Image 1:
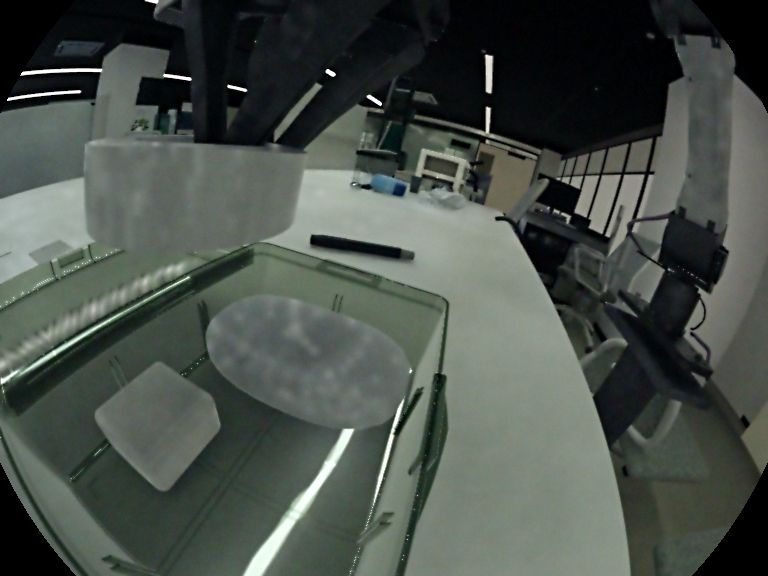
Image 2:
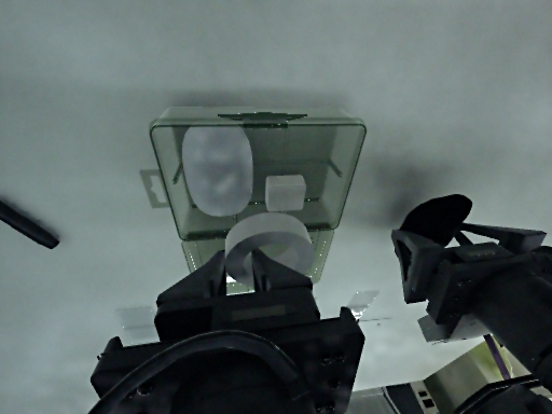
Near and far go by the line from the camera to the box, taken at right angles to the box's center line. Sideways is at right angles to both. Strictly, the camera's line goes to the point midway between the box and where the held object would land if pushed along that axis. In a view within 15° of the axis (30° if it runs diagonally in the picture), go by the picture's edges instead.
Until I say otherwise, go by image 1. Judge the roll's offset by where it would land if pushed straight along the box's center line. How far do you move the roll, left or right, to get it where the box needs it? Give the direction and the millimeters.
18 mm right

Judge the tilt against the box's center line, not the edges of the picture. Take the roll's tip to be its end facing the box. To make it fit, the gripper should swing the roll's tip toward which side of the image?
Right

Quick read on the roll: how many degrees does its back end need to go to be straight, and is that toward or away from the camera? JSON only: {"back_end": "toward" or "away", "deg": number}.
{"back_end": "away", "deg": 2}

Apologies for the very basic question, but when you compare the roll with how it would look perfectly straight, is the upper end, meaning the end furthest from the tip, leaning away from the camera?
No

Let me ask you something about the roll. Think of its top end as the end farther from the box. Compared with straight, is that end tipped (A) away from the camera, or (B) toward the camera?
B

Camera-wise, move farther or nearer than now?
Nearer

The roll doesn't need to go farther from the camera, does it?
No, it doesn't.

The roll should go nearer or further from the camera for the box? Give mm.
Nearer, 19 mm.
